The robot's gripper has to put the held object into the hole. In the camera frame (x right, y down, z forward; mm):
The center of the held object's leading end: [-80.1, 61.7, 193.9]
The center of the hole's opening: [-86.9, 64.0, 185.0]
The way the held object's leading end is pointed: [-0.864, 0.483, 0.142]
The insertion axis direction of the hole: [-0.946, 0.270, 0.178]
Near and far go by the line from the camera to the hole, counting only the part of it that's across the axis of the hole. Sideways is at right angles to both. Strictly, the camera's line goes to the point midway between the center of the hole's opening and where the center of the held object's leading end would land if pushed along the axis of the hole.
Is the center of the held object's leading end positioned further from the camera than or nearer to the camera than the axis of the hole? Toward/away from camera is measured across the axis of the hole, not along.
further

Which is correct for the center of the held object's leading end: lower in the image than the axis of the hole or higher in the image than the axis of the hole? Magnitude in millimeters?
2.5 mm higher

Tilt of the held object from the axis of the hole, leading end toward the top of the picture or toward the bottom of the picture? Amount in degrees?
13° down
